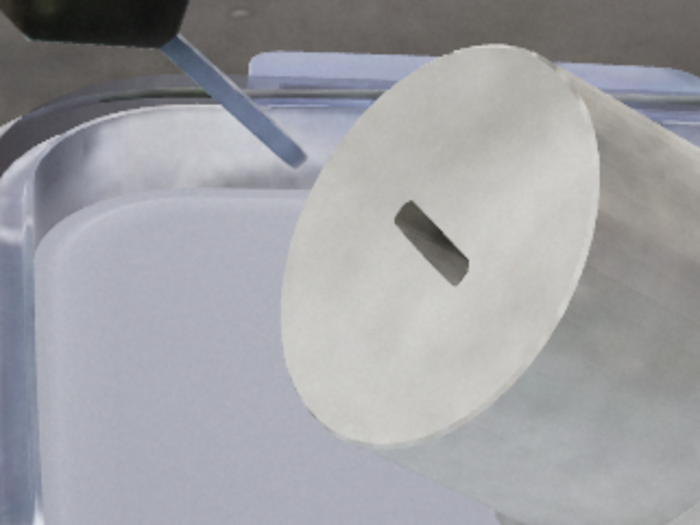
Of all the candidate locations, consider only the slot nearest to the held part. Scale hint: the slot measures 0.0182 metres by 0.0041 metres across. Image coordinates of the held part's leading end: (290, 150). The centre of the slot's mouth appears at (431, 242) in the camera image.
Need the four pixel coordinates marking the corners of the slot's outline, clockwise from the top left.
(409, 196), (473, 264), (454, 290), (391, 221)
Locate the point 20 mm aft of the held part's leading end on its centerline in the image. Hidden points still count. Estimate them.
(196, 72)
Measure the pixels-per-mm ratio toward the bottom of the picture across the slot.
7.7
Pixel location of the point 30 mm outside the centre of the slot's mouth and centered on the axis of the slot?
(268, 157)
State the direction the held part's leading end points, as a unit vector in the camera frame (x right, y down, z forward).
[0.53, 0.45, 0.72]
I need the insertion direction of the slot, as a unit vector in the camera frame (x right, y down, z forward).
[0.67, 0.34, 0.66]
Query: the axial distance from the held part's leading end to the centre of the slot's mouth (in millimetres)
28 mm
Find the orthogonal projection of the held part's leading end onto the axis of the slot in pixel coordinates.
(282, 165)
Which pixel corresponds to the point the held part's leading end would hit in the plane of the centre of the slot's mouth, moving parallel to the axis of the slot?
(438, 228)
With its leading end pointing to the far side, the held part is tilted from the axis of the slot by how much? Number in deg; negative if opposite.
+6
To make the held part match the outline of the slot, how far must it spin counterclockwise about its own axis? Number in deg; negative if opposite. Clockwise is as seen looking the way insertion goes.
-1
